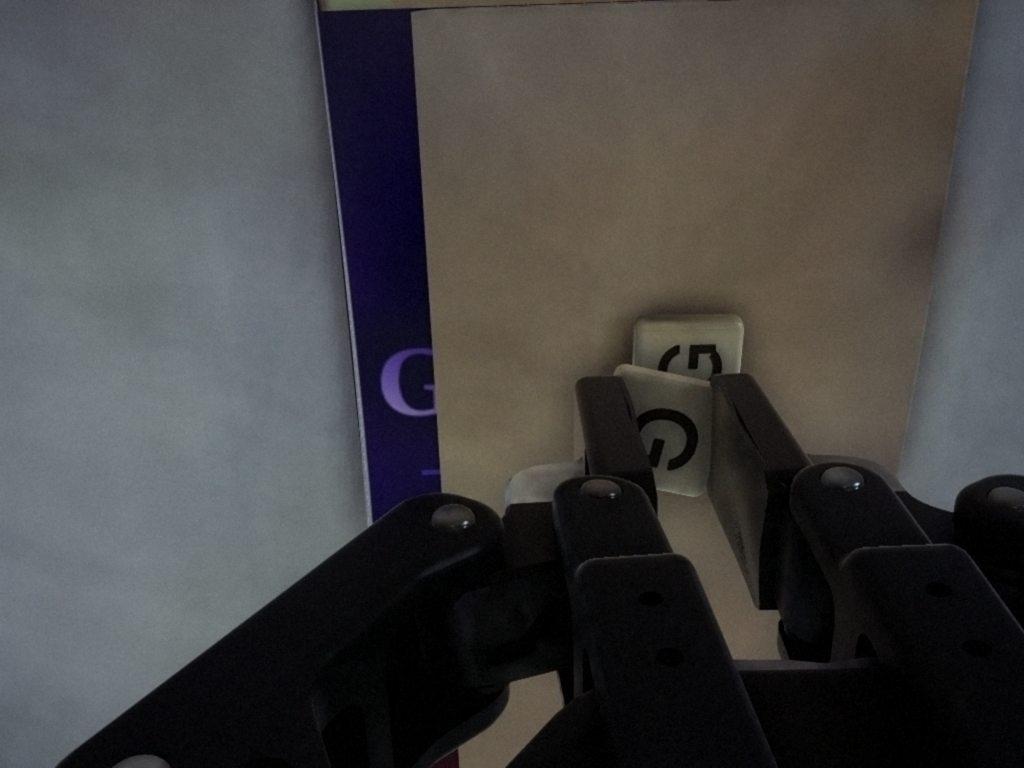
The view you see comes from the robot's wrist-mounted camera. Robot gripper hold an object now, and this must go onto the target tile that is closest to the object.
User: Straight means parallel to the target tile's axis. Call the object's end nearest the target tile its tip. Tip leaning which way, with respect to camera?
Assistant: Away from the camera.

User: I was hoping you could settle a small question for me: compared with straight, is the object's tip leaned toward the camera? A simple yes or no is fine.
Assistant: No

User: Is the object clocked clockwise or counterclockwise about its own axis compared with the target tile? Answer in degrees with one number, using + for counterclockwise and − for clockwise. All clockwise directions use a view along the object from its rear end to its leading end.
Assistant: -13.6

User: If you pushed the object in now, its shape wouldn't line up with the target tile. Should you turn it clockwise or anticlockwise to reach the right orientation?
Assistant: Turn it anticlockwise.

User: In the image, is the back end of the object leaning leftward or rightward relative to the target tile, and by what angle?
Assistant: Rightward, 4.3°

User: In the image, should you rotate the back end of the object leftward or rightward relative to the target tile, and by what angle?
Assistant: Leftward, 4.3°

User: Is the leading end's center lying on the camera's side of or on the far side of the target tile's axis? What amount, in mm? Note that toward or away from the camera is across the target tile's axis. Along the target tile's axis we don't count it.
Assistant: 0 mm

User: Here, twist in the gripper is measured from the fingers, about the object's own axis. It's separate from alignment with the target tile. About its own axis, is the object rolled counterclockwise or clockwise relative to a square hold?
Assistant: clockwise

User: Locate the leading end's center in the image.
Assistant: [657, 426]

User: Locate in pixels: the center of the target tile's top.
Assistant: [688, 372]

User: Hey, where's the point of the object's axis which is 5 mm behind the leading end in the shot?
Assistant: [662, 436]

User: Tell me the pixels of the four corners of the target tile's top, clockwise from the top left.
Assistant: [636, 323], [746, 321], [737, 418], [632, 420]

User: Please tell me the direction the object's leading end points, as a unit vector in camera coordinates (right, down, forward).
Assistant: [-0.03, -0.30, 0.95]

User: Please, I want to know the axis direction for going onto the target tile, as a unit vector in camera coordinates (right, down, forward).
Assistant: [-0.01, -0.46, 0.89]

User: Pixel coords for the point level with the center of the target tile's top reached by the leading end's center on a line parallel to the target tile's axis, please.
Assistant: [646, 386]

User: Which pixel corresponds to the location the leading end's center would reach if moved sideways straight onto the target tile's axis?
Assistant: [702, 411]
